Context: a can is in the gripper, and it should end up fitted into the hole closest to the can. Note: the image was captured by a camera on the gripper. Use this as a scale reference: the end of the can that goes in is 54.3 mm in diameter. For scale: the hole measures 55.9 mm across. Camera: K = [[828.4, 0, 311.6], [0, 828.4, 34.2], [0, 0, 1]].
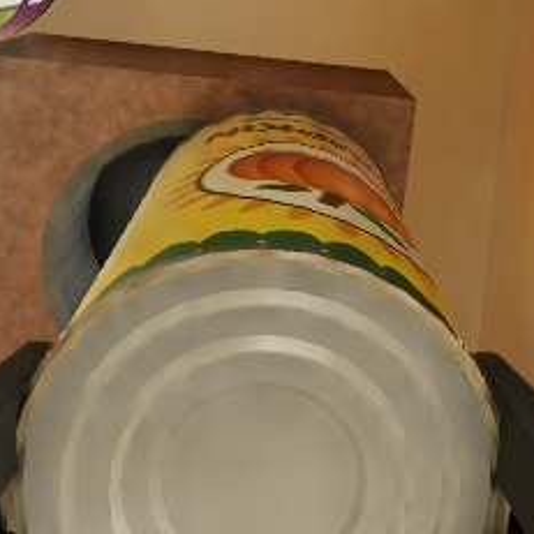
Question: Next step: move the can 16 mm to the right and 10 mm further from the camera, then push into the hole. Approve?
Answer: No. That move goes the wrong way. Shift the can 16 mm to the left and 10 mm further from the camera. Then slide it straight in.
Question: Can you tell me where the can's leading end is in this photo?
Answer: (269, 232)
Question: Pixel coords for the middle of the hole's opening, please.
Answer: (189, 263)
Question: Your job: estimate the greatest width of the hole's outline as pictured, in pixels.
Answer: 263 px
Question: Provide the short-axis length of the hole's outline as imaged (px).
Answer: 252 px
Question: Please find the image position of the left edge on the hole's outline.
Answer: (58, 242)
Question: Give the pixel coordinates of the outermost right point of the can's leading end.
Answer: (395, 253)
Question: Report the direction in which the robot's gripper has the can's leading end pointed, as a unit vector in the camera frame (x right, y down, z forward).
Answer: [-0.04, -0.08, 1.00]
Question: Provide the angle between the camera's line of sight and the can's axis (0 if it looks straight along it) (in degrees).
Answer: 18°
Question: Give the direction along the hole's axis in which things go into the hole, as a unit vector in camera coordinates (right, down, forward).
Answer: [-0.04, -0.09, 1.00]
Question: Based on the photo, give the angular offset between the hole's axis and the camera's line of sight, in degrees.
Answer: 21°
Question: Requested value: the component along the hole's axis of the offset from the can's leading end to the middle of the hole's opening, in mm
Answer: 1 mm
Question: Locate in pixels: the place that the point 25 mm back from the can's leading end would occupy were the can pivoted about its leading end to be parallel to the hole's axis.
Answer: (268, 277)
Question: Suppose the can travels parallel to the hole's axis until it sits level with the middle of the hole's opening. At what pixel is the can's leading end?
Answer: (269, 231)
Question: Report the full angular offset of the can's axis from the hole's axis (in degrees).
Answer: 0°
